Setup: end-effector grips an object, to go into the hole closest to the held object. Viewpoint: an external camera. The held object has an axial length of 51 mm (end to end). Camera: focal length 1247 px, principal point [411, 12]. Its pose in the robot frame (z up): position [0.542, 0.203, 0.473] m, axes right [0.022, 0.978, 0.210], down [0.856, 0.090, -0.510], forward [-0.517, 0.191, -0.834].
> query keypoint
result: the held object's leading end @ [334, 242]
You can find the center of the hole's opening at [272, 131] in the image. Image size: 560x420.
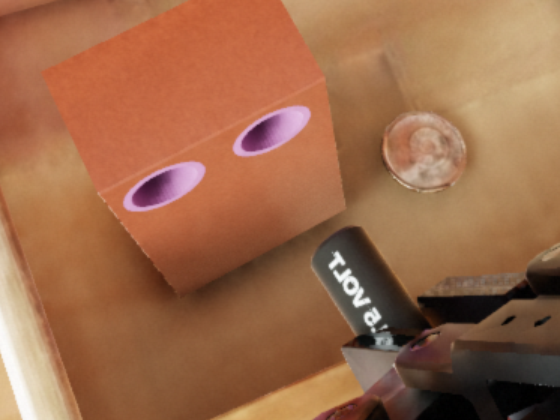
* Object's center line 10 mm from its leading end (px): [364, 284]
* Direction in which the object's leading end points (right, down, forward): [-0.58, -0.72, 0.37]
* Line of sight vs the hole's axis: 70°
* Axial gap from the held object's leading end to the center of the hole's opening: 25.8 mm
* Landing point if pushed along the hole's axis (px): [273, 131]
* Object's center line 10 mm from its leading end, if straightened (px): [359, 288]
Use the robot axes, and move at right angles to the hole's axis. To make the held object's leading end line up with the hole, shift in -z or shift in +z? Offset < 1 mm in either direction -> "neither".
neither
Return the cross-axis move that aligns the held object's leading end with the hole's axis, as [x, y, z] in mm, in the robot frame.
[0.2, -0.3, 0.0]
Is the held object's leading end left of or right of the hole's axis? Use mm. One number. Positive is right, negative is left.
+0.3
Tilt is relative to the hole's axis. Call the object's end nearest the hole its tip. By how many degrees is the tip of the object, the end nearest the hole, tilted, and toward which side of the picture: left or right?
6° to the left
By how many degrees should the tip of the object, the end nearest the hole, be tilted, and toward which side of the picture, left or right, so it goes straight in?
6° to the right
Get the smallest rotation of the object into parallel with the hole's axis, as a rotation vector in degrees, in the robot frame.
[-2, 3, -6]
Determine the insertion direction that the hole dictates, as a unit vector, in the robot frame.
[-0.88, -0.48, 0.00]
